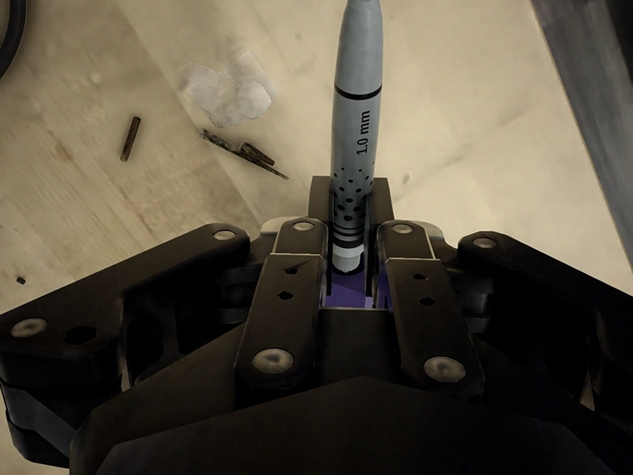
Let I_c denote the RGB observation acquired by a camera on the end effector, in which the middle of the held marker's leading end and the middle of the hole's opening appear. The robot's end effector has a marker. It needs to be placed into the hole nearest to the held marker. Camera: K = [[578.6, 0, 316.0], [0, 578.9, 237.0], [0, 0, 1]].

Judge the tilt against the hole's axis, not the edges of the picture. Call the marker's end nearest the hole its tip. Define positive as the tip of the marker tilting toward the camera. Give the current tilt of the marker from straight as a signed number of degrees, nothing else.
-11
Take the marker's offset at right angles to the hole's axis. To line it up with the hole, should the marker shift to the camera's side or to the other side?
the other side
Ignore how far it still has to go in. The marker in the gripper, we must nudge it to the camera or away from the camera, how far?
Away from the camera, 8 mm.
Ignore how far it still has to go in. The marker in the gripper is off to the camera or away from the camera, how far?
To the camera, 8 mm.
